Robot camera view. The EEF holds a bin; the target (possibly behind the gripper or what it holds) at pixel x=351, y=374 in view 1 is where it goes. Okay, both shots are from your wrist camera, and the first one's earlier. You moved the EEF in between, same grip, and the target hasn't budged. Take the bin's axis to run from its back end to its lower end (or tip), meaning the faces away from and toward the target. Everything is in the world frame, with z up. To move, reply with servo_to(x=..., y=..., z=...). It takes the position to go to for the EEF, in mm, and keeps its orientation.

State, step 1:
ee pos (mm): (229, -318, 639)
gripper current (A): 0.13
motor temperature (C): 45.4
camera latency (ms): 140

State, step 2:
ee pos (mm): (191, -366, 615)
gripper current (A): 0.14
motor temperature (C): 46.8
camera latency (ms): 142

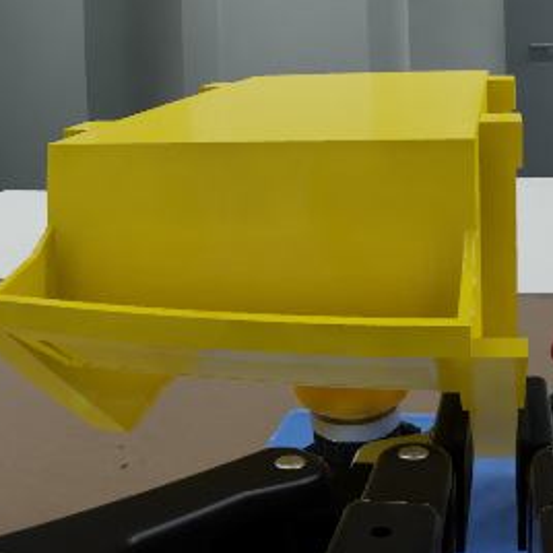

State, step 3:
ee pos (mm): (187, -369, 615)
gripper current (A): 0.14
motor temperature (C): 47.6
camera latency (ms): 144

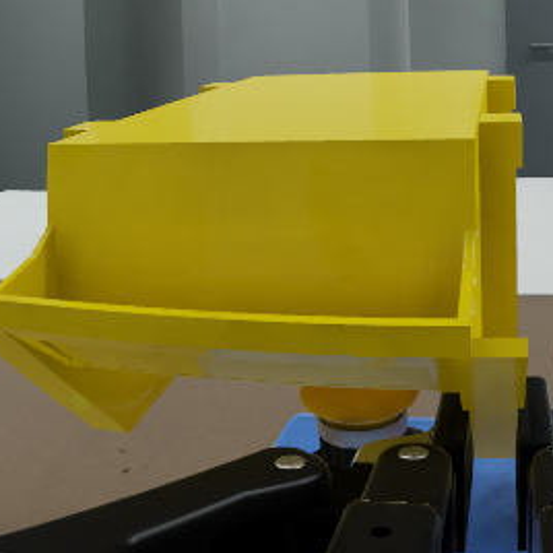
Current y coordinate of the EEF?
-369 mm
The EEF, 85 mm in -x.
servo_to(x=102, y=-369, z=615)
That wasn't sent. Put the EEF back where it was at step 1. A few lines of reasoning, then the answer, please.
Now at (187, -369, 615)
Move by (42, 51, 24)
x: 187 + 42 = 229
y: -369 + 51 = -318
z: 615 + 24 = 639
Answer: servo_to(x=229, y=-318, z=639)
